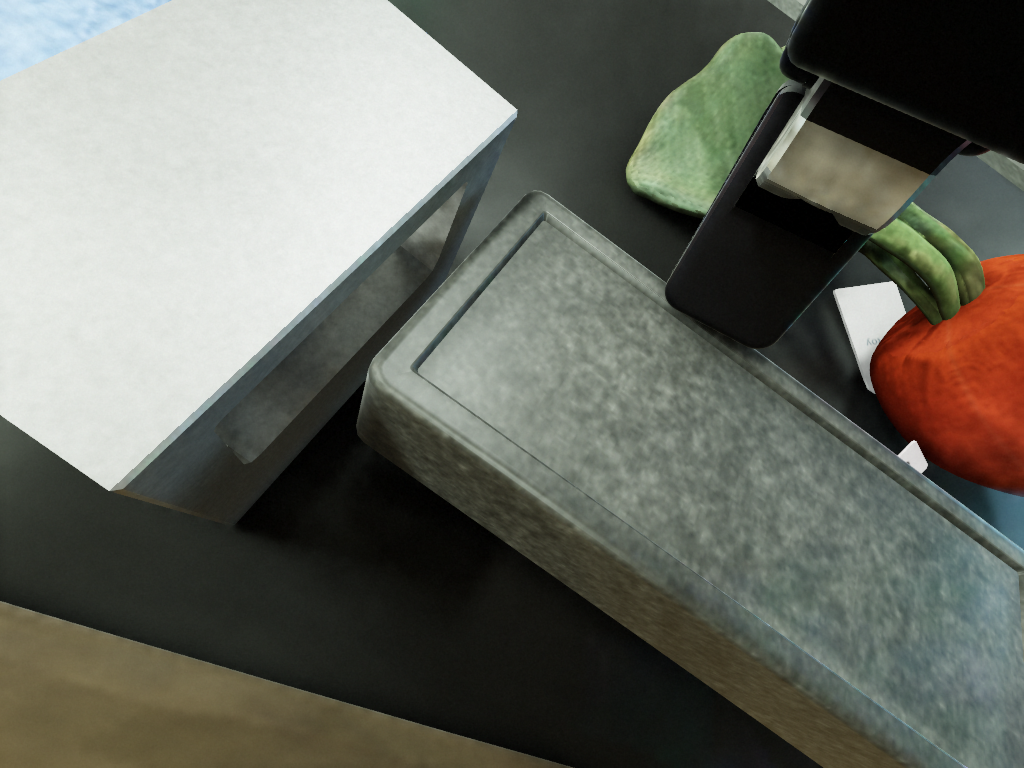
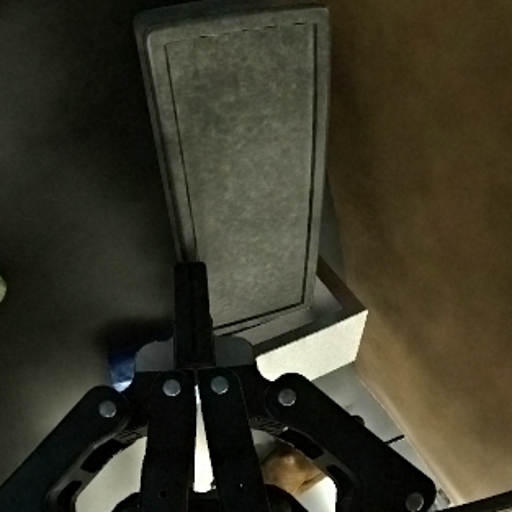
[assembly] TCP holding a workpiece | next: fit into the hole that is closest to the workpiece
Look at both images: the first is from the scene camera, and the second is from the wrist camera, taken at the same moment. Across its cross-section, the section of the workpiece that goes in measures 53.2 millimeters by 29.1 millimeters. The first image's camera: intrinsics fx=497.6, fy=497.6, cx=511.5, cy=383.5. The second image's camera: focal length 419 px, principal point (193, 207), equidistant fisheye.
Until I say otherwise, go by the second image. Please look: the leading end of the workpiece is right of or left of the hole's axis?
Left
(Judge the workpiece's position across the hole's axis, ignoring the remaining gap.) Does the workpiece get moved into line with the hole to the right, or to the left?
right
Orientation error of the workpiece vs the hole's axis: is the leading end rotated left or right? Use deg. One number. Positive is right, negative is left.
0
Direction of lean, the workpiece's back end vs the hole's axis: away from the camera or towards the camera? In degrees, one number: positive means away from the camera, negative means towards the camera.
-3
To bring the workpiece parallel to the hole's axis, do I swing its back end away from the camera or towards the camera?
Away
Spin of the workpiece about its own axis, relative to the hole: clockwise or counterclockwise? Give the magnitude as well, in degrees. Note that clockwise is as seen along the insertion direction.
Clockwise, 5 degrees
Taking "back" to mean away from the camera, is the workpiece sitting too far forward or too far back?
too far forward
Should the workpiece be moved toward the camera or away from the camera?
away from the camera
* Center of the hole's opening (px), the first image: (356, 325)
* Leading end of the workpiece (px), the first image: (442, 306)
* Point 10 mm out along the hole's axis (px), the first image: (404, 362)
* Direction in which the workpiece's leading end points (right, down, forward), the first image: [-0.81, -0.58, -0.04]
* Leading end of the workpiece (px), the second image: (247, 301)
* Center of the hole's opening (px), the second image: (279, 307)
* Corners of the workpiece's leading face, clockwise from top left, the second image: (186, 294), (288, 266), (311, 308), (200, 341)
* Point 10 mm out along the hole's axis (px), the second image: (279, 293)
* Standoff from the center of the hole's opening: 8.2 mm
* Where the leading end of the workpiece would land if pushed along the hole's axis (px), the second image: (248, 313)
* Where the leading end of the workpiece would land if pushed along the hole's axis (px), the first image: (408, 278)
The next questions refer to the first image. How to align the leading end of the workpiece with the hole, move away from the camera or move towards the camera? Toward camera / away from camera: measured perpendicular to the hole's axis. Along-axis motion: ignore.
Towards
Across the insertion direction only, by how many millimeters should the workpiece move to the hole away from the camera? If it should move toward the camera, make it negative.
-9.0 mm
